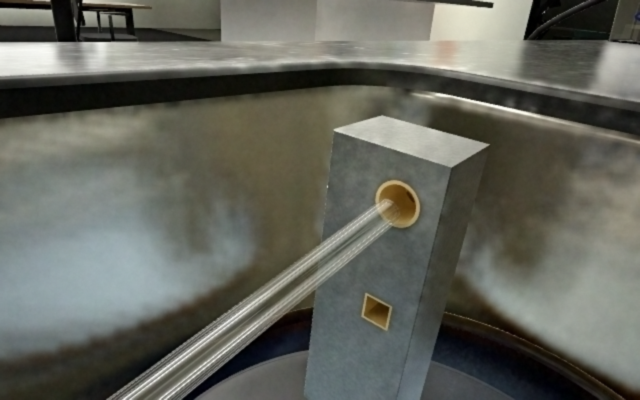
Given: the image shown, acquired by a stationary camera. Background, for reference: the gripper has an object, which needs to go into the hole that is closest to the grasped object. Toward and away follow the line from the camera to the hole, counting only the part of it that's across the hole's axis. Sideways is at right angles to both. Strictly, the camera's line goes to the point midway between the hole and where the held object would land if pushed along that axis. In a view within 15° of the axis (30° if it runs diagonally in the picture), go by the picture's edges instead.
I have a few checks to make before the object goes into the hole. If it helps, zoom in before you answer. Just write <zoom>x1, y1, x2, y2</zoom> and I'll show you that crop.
<zoom>340, 150, 440, 250</zoom>
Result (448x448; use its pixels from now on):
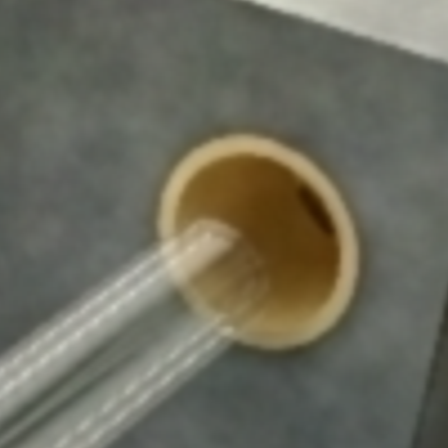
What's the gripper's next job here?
Tilt the object's rear end 4° toward the top of the picture and 8° nearer to the camera, pivoting on its leading end. Shift the object 3.1 mm nearer to the camera. Then push it straight in.
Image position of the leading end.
[219, 273]
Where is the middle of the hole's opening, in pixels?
[254, 243]
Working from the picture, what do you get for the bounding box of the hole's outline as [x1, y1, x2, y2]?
[173, 154, 340, 331]
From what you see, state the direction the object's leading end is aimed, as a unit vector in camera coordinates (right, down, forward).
[0.65, -0.40, 0.65]
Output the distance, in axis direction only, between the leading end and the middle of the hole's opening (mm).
0.7
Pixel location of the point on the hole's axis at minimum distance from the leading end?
[249, 246]
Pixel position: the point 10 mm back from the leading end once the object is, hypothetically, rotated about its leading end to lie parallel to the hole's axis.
[137, 323]
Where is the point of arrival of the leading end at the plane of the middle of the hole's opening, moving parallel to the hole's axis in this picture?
[224, 269]
